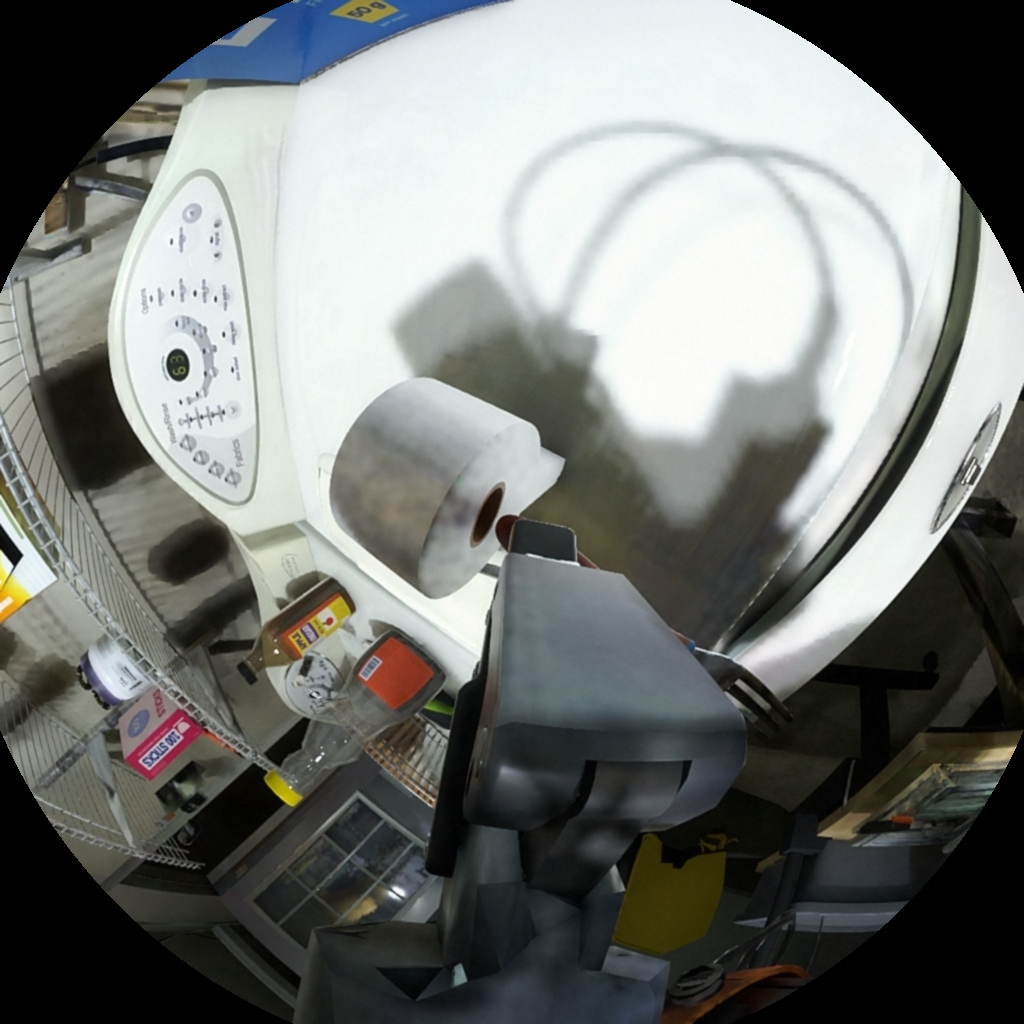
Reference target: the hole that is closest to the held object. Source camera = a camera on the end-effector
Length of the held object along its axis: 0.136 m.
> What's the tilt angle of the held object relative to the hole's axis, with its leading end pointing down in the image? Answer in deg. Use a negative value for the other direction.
-5
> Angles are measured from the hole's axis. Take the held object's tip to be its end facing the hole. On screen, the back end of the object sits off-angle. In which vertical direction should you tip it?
Up
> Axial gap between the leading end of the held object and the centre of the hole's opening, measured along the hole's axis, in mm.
2 mm
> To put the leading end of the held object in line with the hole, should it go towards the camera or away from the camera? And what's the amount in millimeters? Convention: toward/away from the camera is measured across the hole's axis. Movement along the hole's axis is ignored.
towards, 9 mm
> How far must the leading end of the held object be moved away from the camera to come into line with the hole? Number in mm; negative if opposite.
-9
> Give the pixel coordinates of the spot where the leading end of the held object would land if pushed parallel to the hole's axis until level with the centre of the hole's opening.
[494, 519]
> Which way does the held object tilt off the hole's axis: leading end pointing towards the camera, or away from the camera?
away
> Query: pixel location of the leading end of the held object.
[497, 521]
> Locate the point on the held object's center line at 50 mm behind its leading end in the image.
[602, 599]
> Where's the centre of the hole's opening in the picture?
[487, 515]
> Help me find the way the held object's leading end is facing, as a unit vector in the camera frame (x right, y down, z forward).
[-0.75, -0.54, 0.37]
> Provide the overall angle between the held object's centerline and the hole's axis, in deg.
7°
